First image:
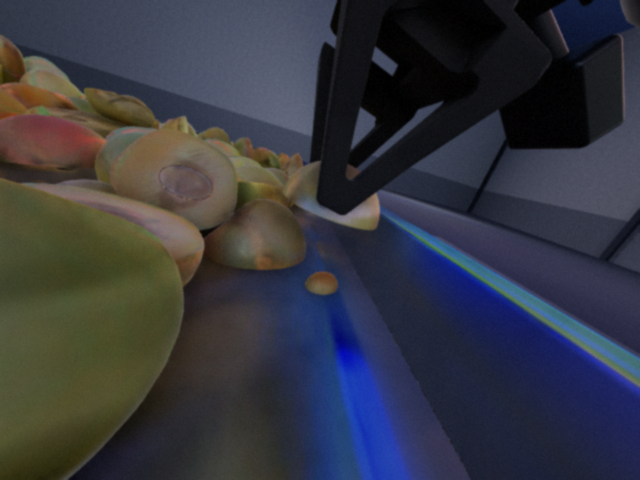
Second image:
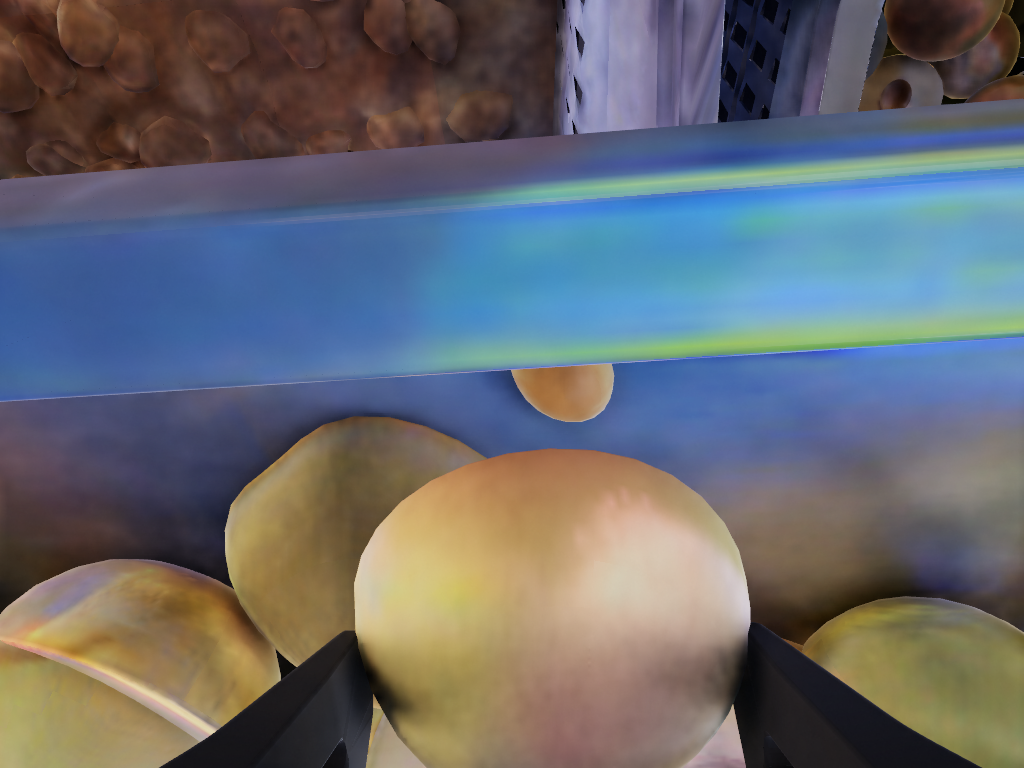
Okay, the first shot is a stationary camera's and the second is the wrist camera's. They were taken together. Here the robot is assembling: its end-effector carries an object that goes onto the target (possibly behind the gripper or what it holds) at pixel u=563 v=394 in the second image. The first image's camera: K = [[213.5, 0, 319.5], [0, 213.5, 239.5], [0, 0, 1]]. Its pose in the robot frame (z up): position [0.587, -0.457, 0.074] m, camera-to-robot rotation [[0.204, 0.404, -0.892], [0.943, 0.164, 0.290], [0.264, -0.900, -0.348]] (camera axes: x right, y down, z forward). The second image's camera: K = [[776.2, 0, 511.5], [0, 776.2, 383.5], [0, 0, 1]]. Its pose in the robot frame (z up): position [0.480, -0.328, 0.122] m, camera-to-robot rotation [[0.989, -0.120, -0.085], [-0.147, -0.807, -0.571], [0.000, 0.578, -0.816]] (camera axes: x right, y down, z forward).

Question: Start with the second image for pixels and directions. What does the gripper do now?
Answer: Swing the object's rear end 5° away from the camera, pivoting on its leading end. Shift the object 4.3 mm right and 8.1 mm towards the camera. Then slide it straight on.
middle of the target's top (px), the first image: [325, 274]
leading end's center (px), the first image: [329, 209]
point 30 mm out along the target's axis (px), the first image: [339, 230]
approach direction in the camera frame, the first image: [-0.26, 0.90, 0.35]
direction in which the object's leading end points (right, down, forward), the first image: [-0.34, 0.88, 0.33]
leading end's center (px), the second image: [551, 605]
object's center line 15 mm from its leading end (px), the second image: [555, 694]
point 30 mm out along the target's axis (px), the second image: [574, 513]
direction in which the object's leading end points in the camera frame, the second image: [0.01, -0.51, 0.86]
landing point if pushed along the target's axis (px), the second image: [542, 431]
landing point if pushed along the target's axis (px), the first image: [312, 268]
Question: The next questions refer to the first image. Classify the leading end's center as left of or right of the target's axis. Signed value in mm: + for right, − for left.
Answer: -9.0
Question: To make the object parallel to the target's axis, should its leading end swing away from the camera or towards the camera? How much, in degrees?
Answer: 1° away
